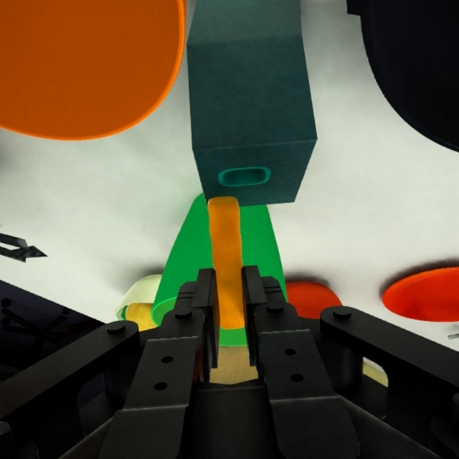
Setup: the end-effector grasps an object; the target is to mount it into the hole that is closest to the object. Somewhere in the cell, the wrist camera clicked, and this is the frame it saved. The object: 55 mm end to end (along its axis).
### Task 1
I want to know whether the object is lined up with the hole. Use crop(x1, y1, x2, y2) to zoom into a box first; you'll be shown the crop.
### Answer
crop(90, 150, 260, 320)
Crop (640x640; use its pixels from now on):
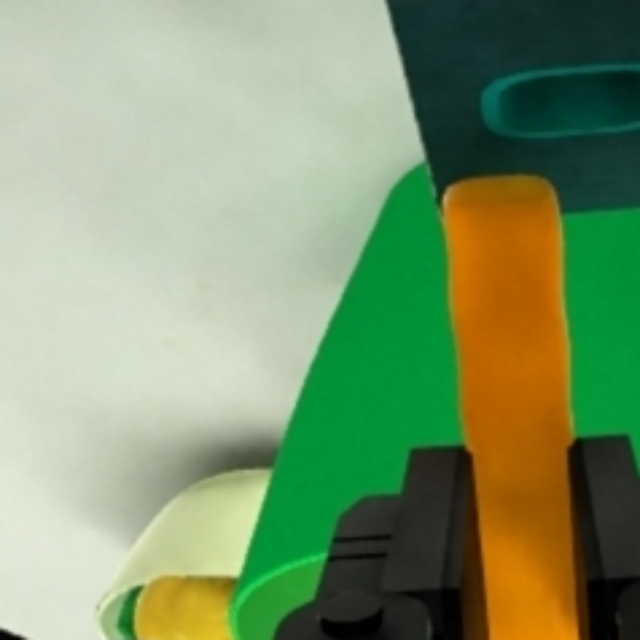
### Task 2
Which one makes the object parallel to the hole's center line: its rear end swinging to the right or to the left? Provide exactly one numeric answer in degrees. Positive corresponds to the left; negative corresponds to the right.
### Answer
-1
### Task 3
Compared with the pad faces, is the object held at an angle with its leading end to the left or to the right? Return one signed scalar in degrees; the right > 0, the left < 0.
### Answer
0
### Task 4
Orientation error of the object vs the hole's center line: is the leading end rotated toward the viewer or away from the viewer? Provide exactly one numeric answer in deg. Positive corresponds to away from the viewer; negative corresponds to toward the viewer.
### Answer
-40
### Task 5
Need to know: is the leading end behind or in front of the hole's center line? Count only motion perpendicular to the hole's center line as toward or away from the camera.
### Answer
Behind
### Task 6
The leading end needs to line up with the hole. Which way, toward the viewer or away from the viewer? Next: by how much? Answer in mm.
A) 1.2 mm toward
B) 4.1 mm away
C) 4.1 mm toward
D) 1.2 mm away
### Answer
C
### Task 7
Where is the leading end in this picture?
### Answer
(498, 187)
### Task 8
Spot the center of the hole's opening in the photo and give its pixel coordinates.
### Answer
(580, 102)
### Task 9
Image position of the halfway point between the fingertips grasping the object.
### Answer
(527, 554)
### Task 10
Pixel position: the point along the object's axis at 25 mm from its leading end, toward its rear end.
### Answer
(516, 416)
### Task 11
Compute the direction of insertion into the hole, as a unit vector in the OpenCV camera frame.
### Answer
[-0.07, -0.96, 0.28]
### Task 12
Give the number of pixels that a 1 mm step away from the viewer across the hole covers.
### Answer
4.2
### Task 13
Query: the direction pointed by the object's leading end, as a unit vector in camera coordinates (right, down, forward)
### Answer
[-0.07, -0.91, -0.40]
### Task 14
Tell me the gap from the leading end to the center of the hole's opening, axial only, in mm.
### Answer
6.3
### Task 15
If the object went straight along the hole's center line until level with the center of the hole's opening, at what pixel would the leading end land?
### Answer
(493, 126)
